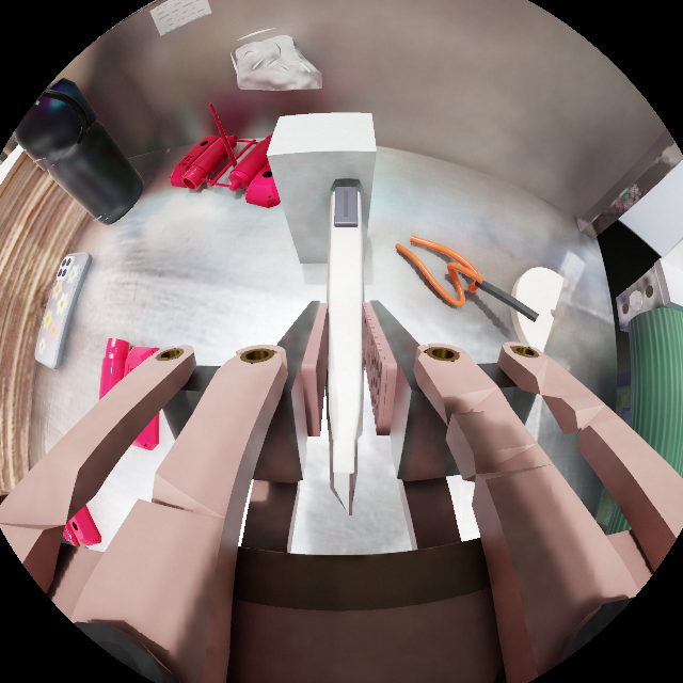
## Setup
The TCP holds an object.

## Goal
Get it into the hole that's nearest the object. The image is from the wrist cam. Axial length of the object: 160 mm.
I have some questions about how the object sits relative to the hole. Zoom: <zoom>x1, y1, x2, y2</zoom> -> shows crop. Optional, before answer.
<zoom>280, 150, 400, 270</zoom>
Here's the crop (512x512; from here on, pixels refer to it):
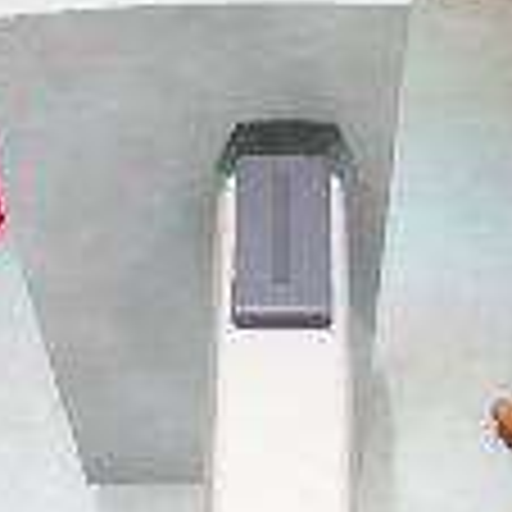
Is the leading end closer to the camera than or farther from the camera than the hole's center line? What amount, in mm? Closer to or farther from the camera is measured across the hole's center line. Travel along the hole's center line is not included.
0.3 mm farther
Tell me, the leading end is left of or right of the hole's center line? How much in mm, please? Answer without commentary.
0.6 mm left
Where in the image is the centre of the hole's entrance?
x=285, y=151
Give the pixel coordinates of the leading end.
x=280, y=176
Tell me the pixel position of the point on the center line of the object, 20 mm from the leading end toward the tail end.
x=280, y=287
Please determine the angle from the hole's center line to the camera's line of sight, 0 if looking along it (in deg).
43.4
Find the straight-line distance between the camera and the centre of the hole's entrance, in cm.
16.0 cm
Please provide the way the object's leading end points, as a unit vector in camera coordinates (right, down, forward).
[0.01, -0.97, 0.25]
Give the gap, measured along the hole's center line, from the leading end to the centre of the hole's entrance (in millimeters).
4.8
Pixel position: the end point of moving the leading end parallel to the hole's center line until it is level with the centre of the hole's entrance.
x=281, y=152
